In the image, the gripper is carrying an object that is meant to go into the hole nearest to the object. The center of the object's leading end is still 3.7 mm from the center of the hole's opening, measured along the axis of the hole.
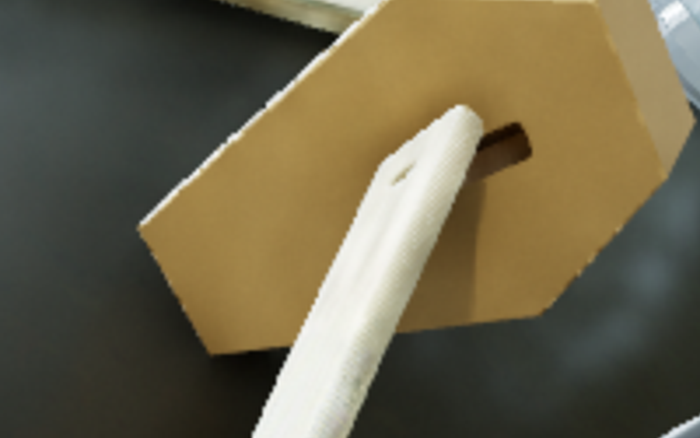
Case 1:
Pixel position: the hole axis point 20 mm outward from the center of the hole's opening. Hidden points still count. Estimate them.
x=442, y=202
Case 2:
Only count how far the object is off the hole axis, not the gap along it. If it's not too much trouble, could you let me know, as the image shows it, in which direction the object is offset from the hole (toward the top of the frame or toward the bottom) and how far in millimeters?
Toward the top of the frame, 4.2 mm
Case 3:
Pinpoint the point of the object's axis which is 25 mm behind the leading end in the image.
x=400, y=208
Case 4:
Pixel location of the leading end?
x=433, y=141
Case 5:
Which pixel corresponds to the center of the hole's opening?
x=470, y=162
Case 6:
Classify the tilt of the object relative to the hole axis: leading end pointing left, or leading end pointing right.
left
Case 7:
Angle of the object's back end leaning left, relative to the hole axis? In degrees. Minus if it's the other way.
-4
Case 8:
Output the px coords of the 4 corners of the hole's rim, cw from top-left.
x=408, y=169, x=519, y=118, x=535, y=155, x=424, y=203
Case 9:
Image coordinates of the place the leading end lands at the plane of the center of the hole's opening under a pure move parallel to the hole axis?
x=438, y=135
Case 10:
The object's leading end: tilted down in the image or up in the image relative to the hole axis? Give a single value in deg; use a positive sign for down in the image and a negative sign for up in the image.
-8
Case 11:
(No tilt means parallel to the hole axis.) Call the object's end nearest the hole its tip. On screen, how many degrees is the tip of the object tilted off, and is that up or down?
8°, up
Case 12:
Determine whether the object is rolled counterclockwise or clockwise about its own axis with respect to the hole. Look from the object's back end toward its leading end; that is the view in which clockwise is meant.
counterclockwise
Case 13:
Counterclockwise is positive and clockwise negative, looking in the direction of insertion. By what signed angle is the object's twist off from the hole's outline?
+13°
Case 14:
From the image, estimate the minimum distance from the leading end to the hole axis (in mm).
9.2
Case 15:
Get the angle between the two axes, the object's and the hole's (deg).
9
